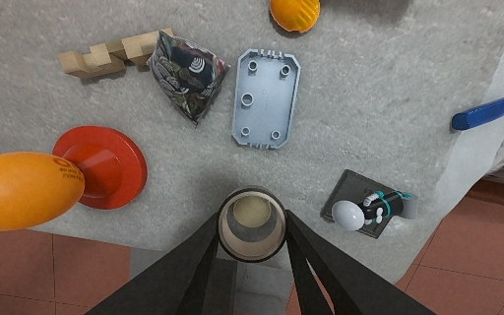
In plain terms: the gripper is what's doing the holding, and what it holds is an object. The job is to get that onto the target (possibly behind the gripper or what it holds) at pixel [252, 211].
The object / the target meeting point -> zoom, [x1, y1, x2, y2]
[210, 150, 310, 250]
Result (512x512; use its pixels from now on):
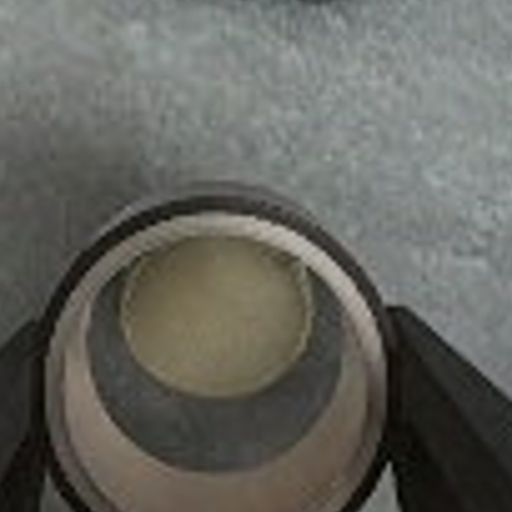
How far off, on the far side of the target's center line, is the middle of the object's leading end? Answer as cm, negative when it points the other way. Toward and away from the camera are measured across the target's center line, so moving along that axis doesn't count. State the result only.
-0.05
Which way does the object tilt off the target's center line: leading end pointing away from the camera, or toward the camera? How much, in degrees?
away, 14.3°
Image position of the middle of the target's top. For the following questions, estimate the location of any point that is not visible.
(216, 315)
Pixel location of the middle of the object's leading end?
(215, 340)
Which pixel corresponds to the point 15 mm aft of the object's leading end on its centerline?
(215, 380)
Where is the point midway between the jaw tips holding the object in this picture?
(216, 345)
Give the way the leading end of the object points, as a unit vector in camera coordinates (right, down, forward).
[0.00, 0.05, 1.00]
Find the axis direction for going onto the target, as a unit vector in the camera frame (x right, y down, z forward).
[-0.02, -0.19, 0.98]
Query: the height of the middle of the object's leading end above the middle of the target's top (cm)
0.76 cm
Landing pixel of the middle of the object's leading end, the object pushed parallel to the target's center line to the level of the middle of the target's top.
(214, 313)
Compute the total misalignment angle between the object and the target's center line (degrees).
14.3°
